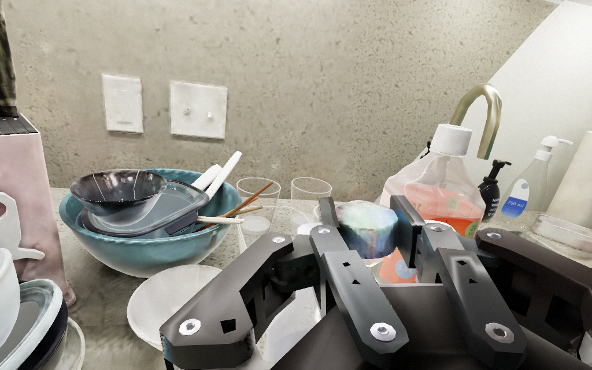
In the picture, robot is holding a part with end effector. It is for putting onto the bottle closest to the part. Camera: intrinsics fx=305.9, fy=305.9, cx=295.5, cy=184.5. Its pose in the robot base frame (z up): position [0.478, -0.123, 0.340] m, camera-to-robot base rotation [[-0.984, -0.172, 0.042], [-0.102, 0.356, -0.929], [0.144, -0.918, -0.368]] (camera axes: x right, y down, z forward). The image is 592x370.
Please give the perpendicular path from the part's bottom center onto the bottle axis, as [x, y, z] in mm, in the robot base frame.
[2.4, 1.3, 0.0]
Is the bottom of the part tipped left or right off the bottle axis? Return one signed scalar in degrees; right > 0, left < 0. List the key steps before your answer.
Bottom at [363, 241]
10 mm back along its center line: [364, 224]
If it were straight, that would be at [367, 224]
The difference has a component of 3.3 px left
At about 2.0 px/mm, that's 3.3 / 2.0 = 1.6 mm
Its tail end leans asin(1.6 / 10) = 9° that way, so its bottom points right
Answer: 9
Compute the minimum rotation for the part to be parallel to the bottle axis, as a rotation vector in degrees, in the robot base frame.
[-1, -10, 0]
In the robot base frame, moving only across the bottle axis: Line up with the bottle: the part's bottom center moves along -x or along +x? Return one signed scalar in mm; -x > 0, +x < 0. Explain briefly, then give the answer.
Move right ≈ -2.0 mm, along [-0.98, 0.22, 0.00]
Move farther from the camera ≈ -1.8 mm, along [-0.22, -0.98, 0.00]
x: -2.0 × -0.98 + -1.8 × -0.22 = 2.4 mm
Answer: -2.4
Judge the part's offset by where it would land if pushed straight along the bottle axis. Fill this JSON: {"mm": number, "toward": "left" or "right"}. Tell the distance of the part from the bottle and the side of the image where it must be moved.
{"mm": 2.0, "toward": "left"}
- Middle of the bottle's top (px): [356, 250]
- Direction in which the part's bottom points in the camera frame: [0.02, 0.94, 0.35]
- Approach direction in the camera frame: [-0.14, 0.92, 0.37]
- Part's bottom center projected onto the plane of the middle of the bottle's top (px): [361, 249]
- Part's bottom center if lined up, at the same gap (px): [359, 241]
